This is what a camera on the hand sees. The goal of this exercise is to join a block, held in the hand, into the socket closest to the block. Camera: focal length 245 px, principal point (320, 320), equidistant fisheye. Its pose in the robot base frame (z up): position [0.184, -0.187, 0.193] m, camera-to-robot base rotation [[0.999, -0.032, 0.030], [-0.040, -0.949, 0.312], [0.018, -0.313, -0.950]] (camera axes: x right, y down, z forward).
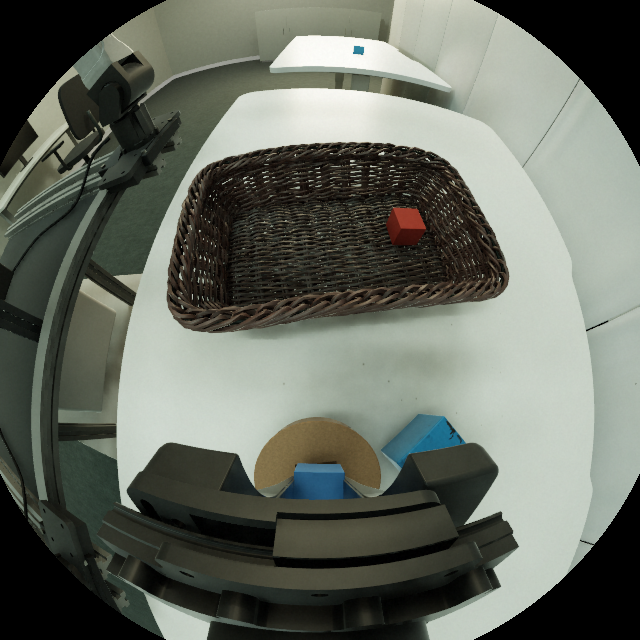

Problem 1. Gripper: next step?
Tilt the block's rear end 5° further from the camera, pivoting on its leading end. Twist it 7° anticlockwise, as seen from its rear end. Move the block 0.1 cm to the left and 0.3 cm further from the camera. Then guide it straight in.
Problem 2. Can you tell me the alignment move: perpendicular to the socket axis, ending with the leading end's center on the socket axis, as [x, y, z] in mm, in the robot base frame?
[-0.6, -3.1, 0.0]
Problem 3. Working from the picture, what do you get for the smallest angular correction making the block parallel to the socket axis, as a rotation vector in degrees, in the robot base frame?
[5, 0, 0]
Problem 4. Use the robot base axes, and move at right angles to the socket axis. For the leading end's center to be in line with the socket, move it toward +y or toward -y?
-y
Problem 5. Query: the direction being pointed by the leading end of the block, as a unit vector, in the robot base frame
[0.00, -0.08, -1.00]
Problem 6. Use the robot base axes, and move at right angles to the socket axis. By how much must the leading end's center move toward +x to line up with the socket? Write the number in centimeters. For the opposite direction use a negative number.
-0.1
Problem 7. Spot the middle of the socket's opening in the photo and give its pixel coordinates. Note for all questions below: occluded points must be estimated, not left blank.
(317, 481)
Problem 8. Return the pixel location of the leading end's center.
(318, 483)
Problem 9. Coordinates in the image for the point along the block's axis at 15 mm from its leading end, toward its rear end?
(318, 489)
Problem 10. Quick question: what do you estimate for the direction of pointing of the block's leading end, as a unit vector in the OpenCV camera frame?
[-0.02, 0.39, 0.92]
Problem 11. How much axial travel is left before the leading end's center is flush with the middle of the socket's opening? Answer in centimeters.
1.3 cm
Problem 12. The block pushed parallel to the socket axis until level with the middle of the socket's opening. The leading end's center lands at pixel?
(318, 477)
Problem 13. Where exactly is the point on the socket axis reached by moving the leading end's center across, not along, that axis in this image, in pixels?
(317, 487)
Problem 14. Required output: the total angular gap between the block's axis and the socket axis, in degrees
5
